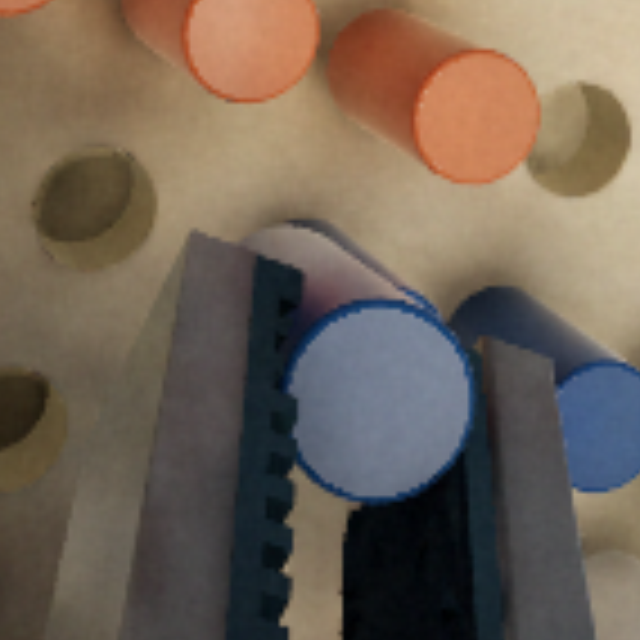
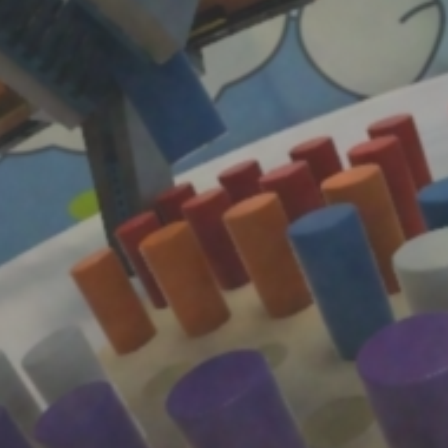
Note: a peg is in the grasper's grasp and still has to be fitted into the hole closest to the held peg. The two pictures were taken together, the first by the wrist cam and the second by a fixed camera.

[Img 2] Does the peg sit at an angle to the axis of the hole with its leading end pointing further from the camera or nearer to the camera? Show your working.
If it were straight, the peg would be seen about 83° from end-on
It's seen about 92° from end-on
Its tail end leans 92 - 83 = 9° further from the camera, so its leading end points nearer to the camera
So: Nearer
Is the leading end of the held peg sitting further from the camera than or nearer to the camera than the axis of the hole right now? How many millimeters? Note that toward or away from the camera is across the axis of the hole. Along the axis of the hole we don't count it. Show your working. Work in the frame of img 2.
Img 2: leading end at (199, 149), hole at (259, 361)
Img 1: leading end at (282, 305), hole at (95, 209)
Let g be the gap along the axis, d the offset away from img 2's camera, and s the offset to the right in img 2
s ≈ 7.7 mm
In img 2 it looks 44.3 mm out along the axis: 0.9 g + 0.44 d - 0.01 s = 44.3
In img 1 it looks 17.4 mm out along the axis: 0.31 g - 0.83 d + 0.46 s = 17.4
Solving: g = 48.6 mm, d = 1.5 mm
So: 1.5 mm further
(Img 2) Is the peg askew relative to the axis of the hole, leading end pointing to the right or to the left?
Right
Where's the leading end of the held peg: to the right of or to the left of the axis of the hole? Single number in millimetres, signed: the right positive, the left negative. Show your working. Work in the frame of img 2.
Leading end at (199, 149), hole at (259, 361)
Gap along the axis ≈ 48.5 mm
Pushed straight in, it lands at (288, 343)
Its miss has a component of 33.8 px to the right
Scale that way ≈ 4.39 px/mm
Offset = 33.8 / 4.39 = 7.7 mm
So: +7.7
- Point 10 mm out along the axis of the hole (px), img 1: (114, 232)
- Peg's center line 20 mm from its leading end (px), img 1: (324, 347)
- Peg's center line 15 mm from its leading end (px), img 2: (163, 87)
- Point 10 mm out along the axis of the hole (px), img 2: (241, 324)
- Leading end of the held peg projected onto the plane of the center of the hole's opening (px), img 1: (159, 180)
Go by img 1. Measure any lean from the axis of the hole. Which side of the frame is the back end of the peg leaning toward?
Left
